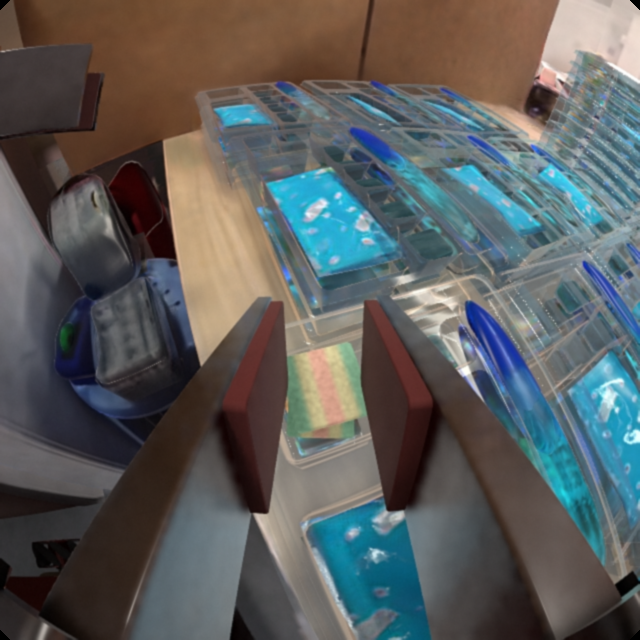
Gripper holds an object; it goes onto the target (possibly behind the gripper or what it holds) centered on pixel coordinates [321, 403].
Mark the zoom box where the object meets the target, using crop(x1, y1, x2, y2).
crop(250, 330, 400, 480)
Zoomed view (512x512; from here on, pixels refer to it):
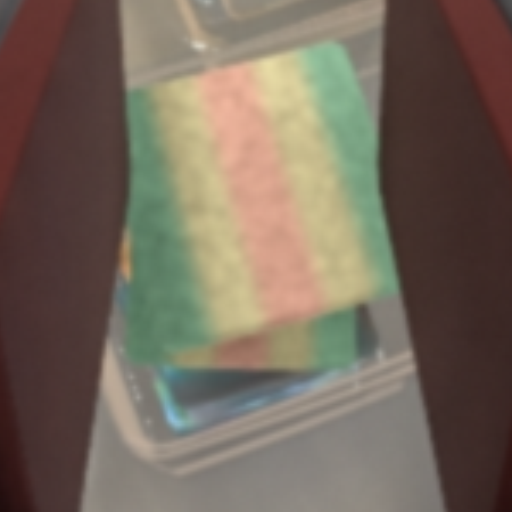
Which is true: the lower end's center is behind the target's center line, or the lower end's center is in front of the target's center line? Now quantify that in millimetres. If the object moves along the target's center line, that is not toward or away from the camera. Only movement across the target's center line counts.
0.2 mm in front
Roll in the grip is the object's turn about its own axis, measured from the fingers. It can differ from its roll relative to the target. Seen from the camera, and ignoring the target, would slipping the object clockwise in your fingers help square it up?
Yes
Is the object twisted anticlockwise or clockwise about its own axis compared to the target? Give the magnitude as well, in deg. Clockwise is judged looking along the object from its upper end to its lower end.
16° anticlockwise
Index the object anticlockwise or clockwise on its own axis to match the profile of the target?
Clockwise
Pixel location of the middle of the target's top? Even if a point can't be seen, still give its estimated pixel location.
(243, 250)
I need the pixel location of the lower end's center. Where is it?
(257, 197)
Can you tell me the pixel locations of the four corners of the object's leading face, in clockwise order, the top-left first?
(101, 110), (340, 52), (424, 286), (161, 358)
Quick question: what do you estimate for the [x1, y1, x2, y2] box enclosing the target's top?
[122, 138, 359, 366]
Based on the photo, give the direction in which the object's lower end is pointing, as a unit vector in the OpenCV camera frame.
[0.00, 0.55, 0.83]
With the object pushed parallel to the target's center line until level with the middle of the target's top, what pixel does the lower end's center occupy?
(244, 252)
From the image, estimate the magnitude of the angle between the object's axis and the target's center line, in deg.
4
